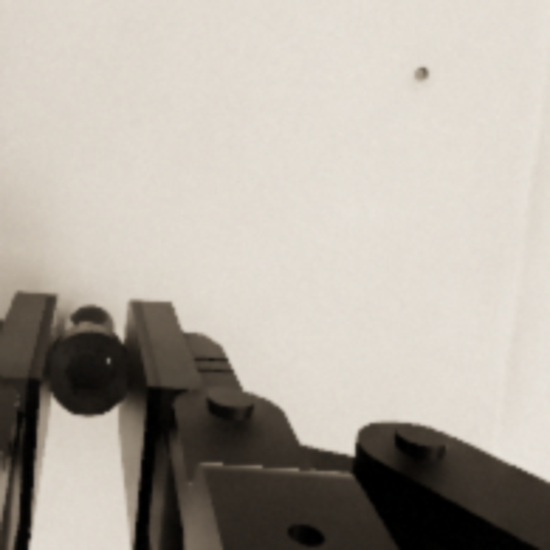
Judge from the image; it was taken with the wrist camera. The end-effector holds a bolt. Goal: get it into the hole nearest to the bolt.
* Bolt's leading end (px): [85, 344]
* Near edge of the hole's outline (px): [88, 305]
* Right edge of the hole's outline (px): [113, 327]
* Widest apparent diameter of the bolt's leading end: 45 px
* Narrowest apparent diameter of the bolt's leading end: 44 px
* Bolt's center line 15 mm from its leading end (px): [87, 358]
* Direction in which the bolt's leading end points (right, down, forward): [-0.06, 0.06, 1.00]
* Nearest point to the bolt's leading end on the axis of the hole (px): [90, 335]
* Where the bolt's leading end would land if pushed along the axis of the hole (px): [85, 336]

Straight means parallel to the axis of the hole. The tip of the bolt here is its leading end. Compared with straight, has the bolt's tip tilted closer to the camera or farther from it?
Farther from the camera.

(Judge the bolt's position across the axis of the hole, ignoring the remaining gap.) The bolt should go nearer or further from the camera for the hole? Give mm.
Nearer, 1.5 mm.

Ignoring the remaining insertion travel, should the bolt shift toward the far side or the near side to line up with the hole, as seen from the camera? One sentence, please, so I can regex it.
It should shift toward the near side.
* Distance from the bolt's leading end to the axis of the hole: 1.8 mm
